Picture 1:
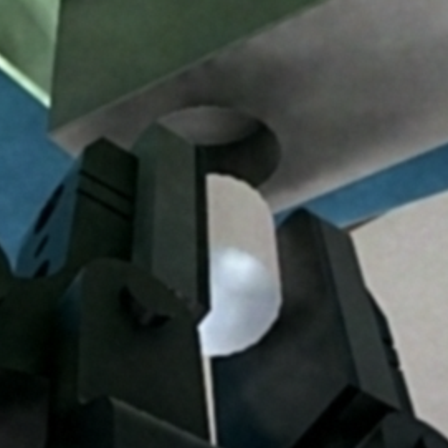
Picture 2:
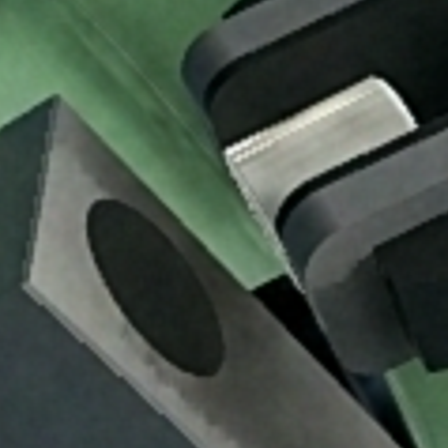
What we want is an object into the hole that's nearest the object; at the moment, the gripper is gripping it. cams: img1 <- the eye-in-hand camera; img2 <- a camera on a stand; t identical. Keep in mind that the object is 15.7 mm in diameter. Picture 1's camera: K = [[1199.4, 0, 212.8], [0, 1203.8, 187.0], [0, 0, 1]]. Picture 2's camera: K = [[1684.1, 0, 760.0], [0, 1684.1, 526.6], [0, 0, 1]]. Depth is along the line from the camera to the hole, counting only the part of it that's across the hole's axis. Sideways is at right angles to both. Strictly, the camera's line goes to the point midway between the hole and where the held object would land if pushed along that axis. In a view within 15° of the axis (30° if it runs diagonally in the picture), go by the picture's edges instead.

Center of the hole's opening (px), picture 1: (208, 155)
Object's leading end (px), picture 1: (210, 228)
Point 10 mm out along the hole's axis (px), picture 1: (208, 216)
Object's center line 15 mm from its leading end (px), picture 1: (212, 296)
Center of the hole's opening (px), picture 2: (158, 288)
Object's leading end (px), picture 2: (266, 228)
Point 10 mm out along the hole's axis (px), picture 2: (243, 238)
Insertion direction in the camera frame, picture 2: [-0.87, 0.45, 0.18]
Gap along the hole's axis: 12 mm
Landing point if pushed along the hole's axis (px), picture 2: (162, 289)
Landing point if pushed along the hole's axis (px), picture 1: (209, 152)
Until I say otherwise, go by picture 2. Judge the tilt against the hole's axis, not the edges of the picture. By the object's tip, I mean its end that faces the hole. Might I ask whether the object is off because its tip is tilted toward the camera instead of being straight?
Yes
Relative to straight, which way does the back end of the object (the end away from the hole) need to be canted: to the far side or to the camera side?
Camera side
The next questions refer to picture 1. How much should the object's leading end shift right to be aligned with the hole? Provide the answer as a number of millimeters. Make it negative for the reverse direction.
0
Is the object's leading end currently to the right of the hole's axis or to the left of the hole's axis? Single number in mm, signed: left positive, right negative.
0
